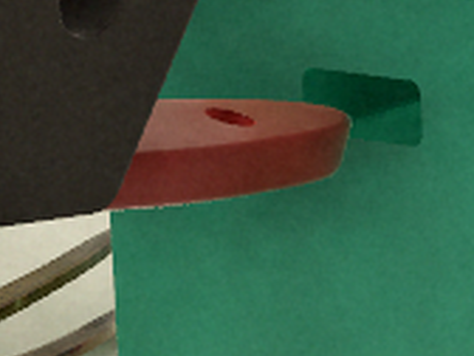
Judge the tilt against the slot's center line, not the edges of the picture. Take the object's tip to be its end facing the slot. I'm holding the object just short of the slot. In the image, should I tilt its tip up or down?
Up

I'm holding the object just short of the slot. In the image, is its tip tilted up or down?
Down

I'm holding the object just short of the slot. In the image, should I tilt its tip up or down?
Up

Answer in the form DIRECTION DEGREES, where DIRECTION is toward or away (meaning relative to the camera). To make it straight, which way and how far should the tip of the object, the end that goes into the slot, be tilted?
toward 3

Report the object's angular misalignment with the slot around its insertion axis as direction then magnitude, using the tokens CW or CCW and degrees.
CW 14

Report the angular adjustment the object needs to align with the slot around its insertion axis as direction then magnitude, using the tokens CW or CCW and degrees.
CCW 14

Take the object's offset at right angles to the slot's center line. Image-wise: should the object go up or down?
Up

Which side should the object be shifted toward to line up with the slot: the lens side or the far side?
the lens side

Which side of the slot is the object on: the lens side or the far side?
the far side
